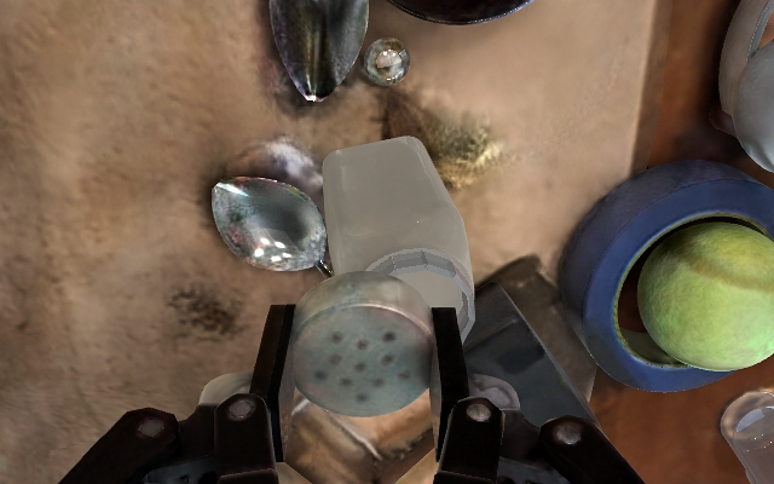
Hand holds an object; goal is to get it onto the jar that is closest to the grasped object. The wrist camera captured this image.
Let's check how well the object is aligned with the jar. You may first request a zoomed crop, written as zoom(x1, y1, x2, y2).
zoom(140, 54, 570, 484)
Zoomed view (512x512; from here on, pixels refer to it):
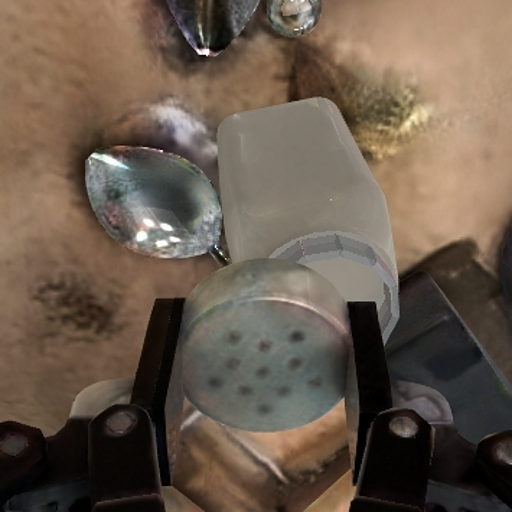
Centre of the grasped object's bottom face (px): x=264, y=326
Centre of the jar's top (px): x=330, y=313
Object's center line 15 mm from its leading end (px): x=264, y=367
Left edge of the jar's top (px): x=261, y=330
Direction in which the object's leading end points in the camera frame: [-0.02, -0.50, 0.87]
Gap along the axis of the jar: 5.2 mm
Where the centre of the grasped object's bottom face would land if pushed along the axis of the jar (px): x=262, y=315

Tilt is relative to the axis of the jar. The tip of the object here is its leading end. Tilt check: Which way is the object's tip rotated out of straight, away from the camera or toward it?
The tip is rotated 2.4° toward the camera.

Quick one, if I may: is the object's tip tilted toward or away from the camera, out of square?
Toward

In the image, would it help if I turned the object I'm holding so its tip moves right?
No

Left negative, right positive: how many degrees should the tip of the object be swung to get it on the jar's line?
-6.3°

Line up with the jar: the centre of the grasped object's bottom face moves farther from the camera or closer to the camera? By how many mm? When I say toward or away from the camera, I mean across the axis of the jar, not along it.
Farther, 4.1 mm
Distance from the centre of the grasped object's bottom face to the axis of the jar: 16.8 mm
